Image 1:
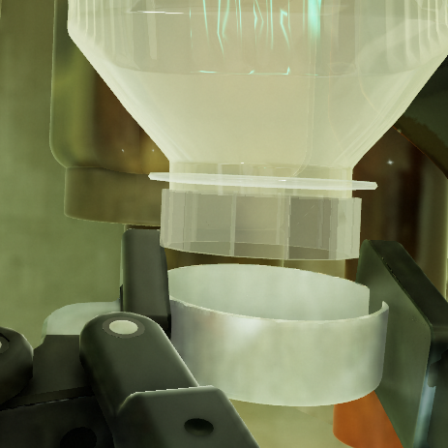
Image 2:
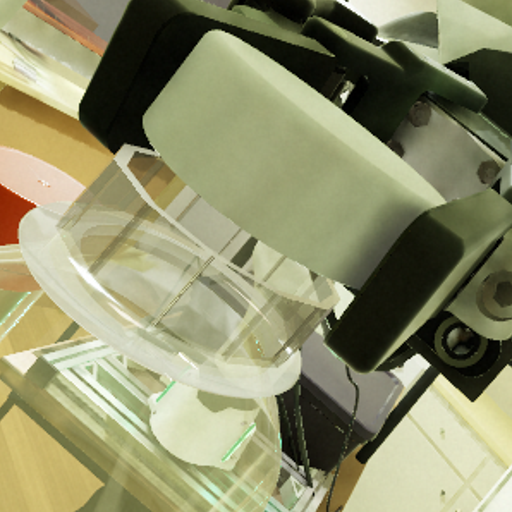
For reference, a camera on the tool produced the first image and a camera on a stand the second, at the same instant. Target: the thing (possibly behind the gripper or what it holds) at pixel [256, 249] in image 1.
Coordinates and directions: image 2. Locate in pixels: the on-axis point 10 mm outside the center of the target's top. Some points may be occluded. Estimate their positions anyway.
(287, 172)

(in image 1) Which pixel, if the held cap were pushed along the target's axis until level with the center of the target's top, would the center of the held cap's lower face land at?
(269, 251)

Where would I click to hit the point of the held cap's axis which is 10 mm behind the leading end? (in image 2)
(330, 146)

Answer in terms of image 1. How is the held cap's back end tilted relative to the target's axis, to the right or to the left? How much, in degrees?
1° left

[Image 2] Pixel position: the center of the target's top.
(240, 227)

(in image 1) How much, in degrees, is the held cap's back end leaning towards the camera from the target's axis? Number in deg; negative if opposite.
-7

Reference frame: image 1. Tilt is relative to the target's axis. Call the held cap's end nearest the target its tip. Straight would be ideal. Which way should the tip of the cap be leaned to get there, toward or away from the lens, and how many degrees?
Away from the lens, 7°

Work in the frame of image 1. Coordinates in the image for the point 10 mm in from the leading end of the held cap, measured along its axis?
(263, 344)

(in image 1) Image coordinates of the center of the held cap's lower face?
(267, 289)

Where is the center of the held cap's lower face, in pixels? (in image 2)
(287, 201)

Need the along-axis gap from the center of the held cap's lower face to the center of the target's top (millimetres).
6.6

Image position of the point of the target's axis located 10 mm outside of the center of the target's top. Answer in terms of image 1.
(254, 306)

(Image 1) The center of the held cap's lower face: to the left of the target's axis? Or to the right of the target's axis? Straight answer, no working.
right

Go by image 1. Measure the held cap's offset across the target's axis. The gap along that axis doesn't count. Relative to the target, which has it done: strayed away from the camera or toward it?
toward

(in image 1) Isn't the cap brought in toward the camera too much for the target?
Yes

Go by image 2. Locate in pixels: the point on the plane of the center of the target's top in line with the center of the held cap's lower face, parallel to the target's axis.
(257, 236)
